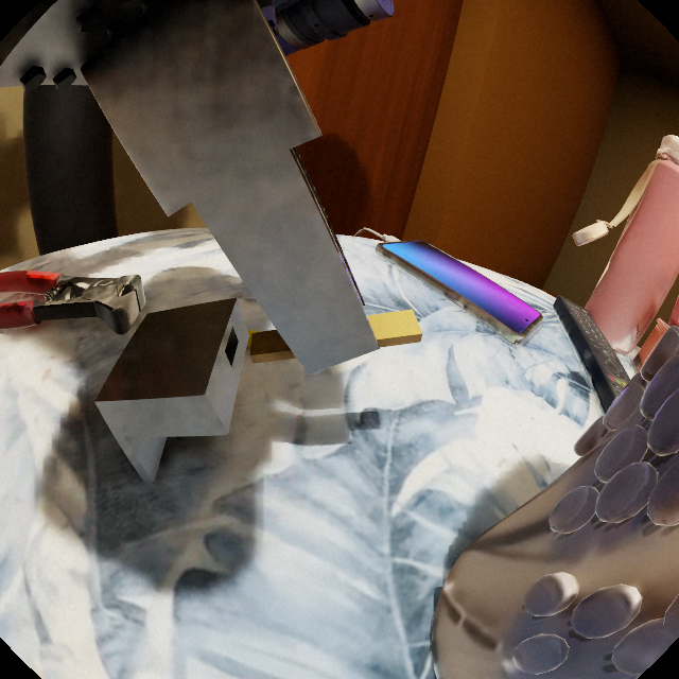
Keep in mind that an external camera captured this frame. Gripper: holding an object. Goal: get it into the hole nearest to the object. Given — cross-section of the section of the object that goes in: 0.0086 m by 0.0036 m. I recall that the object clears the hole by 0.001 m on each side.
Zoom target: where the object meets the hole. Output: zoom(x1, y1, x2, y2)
zoom(200, 310, 310, 420)
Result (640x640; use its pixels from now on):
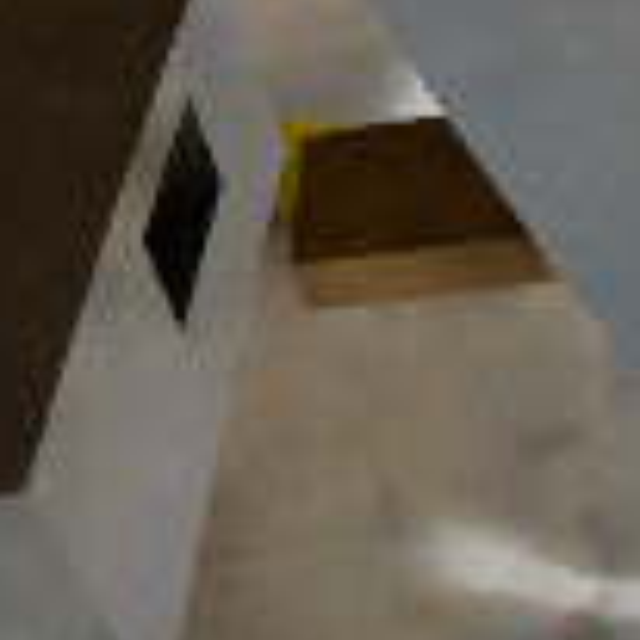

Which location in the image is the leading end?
[301, 223]

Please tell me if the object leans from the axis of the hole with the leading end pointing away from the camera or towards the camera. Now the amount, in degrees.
towards, 4°

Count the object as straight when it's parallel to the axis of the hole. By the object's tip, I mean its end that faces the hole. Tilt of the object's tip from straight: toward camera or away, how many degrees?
Toward, 4°

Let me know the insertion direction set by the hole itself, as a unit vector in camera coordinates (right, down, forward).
[-0.99, 0.12, 0.00]

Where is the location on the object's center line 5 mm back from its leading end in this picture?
[404, 209]

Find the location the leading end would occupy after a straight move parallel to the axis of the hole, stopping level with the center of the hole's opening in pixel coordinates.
[213, 233]

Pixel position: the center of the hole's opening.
[184, 210]

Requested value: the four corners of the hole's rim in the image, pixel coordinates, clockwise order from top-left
[189, 93], [222, 184], [182, 334], [141, 241]

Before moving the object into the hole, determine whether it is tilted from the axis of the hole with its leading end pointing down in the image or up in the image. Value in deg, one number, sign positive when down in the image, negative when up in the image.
1

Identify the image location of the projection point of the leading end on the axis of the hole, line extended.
[275, 199]

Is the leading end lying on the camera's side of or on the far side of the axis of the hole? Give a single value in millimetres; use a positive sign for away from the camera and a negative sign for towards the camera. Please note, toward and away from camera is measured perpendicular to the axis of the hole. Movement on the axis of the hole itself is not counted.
3.6

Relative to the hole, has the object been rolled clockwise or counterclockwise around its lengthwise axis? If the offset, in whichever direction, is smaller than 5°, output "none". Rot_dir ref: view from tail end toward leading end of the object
counterclockwise

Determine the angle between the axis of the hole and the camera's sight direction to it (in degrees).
70°
